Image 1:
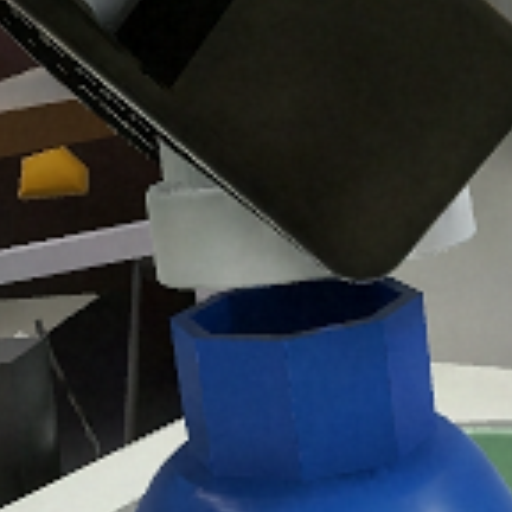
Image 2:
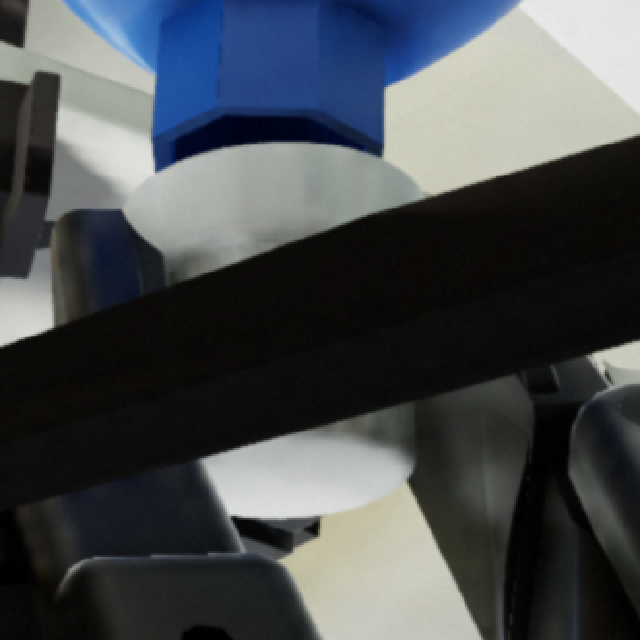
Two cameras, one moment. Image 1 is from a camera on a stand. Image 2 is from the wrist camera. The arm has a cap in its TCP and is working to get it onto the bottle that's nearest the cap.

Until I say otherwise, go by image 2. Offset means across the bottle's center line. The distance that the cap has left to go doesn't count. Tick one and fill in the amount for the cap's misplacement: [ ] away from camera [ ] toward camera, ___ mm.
Away from camera, 2.4 mm

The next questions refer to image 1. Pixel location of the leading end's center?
(316, 260)

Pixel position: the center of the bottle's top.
(294, 305)

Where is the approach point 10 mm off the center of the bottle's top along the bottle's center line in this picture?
(278, 181)

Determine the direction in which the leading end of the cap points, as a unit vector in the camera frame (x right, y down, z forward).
[0.17, 0.97, 0.15]

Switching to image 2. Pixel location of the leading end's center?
(271, 211)

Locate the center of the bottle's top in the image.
(267, 164)

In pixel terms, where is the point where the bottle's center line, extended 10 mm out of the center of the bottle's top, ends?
(262, 273)

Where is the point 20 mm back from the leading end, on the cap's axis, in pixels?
(290, 438)

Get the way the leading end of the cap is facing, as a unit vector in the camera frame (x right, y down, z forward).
[-0.01, -0.88, 0.47]

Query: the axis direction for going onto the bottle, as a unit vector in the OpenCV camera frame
[0.10, -0.88, 0.46]

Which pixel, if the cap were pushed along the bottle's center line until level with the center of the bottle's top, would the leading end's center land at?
(272, 178)

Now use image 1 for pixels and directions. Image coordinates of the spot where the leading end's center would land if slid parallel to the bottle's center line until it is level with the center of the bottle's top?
(320, 298)

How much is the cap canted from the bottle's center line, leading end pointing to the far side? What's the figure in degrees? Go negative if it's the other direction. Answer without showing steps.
-6
